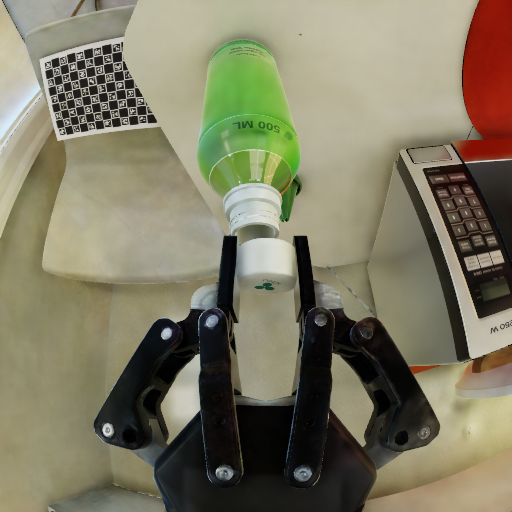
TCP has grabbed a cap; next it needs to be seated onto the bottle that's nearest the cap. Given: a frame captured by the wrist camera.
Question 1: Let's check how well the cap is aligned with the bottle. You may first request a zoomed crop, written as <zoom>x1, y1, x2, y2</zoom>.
<zoom>190, 180, 320, 310</zoom>
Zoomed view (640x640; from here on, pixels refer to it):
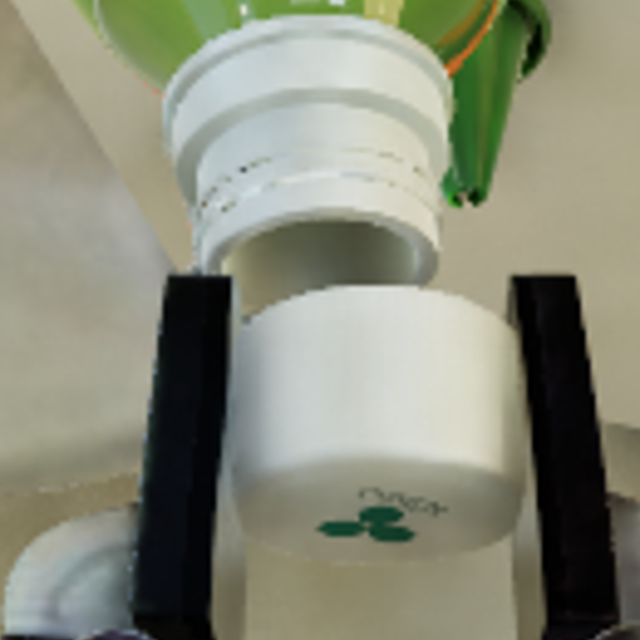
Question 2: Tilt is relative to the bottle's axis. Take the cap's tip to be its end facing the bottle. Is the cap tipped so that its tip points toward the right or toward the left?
Its tip points toward the right.
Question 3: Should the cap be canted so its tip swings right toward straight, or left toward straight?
Left
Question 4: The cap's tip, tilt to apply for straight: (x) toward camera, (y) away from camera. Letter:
x
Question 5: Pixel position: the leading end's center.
[377, 357]
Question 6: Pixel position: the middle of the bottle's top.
[320, 273]
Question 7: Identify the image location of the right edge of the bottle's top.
[440, 262]
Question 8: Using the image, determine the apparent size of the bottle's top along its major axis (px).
237 px
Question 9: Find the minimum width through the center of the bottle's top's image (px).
117 px
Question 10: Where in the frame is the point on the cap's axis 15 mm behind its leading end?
[377, 495]
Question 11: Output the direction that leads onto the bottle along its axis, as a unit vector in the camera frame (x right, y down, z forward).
[-0.07, -0.90, 0.43]
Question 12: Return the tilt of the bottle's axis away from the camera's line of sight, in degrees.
60.3 degrees
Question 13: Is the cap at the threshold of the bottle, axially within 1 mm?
no
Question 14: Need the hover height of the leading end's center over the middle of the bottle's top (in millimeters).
10.1 mm
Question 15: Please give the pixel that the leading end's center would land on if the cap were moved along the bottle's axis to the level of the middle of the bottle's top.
[368, 270]
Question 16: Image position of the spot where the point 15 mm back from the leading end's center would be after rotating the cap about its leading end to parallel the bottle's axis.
[390, 497]
